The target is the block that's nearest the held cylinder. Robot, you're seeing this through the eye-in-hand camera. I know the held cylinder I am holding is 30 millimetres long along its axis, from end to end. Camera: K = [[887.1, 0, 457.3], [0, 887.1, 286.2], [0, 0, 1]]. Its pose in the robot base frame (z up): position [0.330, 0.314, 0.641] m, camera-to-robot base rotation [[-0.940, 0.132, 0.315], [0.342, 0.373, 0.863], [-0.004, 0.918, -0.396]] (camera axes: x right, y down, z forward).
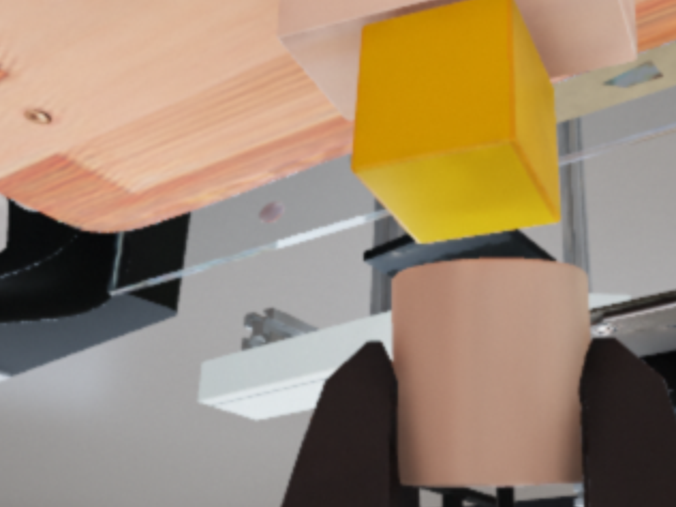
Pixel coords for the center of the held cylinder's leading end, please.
[489, 276]

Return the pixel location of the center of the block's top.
[461, 199]

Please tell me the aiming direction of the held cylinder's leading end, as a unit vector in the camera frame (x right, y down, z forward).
[-0.02, -0.99, 0.17]

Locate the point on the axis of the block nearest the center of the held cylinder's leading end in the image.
[460, 305]

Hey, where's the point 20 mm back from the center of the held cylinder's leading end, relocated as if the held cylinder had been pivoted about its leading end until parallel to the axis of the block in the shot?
[490, 405]

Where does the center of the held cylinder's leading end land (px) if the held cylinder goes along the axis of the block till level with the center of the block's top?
[487, 164]

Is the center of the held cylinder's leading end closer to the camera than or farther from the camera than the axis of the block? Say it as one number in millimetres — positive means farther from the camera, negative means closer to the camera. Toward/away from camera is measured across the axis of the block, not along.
-11

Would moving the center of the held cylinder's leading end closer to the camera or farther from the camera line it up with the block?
farther

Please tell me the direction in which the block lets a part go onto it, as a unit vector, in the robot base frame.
[0.00, 0.00, -1.00]

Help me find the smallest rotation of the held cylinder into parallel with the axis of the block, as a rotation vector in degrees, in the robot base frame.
[13, -3, 0]

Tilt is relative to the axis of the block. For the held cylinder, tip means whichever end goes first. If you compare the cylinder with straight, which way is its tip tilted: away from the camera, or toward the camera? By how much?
Toward the camera, 13 degrees

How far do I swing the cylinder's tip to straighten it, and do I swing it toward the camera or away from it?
13°, away from the camera

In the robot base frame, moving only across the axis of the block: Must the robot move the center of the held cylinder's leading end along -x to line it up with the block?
no

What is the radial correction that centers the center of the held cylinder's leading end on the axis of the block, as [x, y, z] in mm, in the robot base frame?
[7.9, 9.3, 0.0]
